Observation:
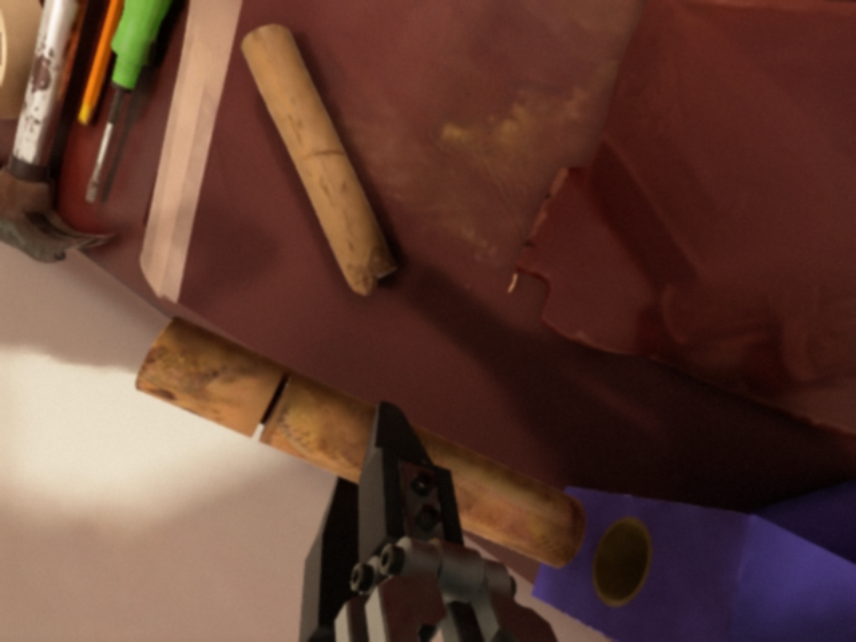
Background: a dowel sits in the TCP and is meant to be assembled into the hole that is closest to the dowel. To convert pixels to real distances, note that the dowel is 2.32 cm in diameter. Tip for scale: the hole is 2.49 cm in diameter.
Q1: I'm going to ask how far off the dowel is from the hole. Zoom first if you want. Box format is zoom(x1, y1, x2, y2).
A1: zoom(370, 312, 700, 642)
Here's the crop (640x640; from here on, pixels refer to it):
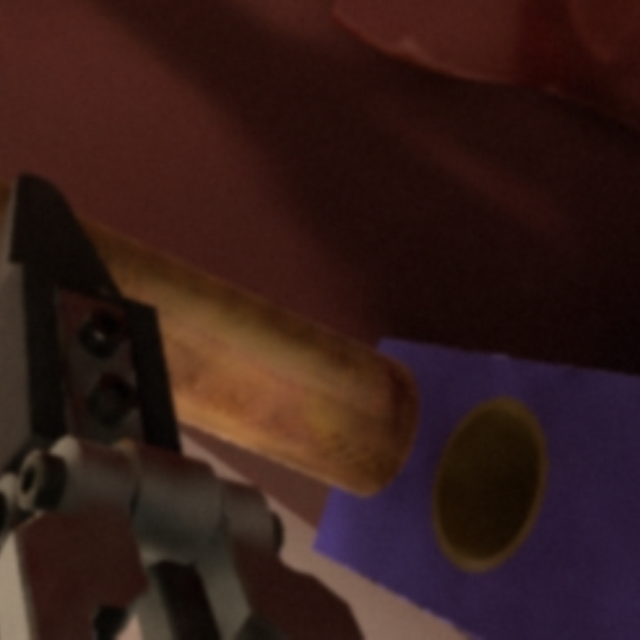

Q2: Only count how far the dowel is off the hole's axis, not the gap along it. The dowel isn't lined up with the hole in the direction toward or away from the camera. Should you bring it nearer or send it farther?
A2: Nearer

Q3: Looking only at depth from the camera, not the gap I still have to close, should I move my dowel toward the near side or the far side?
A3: Toward the near side.

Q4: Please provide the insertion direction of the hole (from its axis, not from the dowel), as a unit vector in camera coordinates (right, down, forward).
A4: [0.87, 0.45, 0.19]

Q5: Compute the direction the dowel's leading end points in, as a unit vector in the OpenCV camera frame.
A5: [0.87, 0.44, 0.21]

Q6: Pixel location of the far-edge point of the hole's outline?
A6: [444, 462]

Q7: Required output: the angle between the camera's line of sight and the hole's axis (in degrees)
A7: 54

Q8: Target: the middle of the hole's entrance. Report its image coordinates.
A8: [486, 481]

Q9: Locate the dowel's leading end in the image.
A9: [380, 427]

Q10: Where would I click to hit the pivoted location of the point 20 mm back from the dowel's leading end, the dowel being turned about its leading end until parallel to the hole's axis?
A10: [280, 382]

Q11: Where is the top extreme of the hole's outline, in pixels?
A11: [510, 408]

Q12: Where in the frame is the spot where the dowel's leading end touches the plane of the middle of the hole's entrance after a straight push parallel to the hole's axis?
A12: [457, 462]

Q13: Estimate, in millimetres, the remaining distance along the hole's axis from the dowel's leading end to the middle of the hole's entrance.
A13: 16 mm
